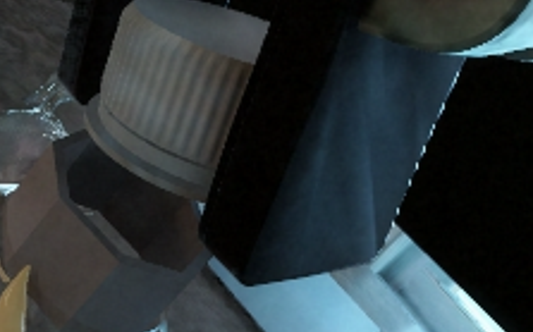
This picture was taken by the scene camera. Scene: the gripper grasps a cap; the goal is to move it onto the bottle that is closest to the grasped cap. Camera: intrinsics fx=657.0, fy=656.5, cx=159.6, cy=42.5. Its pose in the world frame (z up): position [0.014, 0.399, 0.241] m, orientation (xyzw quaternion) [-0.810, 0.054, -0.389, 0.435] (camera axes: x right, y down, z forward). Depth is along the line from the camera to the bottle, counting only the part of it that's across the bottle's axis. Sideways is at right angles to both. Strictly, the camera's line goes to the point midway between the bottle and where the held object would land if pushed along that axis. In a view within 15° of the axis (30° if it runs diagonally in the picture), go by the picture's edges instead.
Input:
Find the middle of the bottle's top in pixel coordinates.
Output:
(135, 198)
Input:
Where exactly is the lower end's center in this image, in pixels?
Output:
(201, 147)
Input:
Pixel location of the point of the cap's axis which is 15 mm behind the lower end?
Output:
(238, 37)
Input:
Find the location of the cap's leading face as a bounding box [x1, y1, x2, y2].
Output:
[83, 94, 318, 217]
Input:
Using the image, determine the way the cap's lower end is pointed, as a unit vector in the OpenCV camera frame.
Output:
[-0.29, 0.92, 0.25]
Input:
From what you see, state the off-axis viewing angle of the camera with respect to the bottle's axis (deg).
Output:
60 degrees
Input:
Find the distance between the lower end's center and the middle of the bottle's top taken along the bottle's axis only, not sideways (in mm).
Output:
8 mm
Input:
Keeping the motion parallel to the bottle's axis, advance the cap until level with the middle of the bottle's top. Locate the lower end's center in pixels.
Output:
(163, 190)
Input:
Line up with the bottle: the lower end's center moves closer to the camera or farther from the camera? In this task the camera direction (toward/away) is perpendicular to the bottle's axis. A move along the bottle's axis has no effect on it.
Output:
closer
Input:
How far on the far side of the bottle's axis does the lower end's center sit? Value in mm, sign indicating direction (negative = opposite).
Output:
6
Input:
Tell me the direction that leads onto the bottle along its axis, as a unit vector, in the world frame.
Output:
[0.00, 0.00, -1.00]
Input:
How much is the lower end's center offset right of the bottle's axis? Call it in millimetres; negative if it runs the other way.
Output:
2
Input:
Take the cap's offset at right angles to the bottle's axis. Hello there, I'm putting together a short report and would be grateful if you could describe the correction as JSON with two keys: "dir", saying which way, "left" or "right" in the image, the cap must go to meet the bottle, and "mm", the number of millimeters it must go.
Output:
{"dir": "left", "mm": 2}
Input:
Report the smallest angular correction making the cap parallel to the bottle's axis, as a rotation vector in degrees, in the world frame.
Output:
[16, 12, 0]
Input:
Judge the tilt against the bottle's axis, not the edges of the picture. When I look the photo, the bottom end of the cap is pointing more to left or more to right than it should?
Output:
right
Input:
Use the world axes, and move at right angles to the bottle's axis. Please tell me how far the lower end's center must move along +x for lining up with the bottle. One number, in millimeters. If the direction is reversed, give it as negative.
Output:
-6
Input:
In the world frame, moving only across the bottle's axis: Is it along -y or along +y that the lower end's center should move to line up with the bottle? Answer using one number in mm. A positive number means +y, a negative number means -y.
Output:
-2
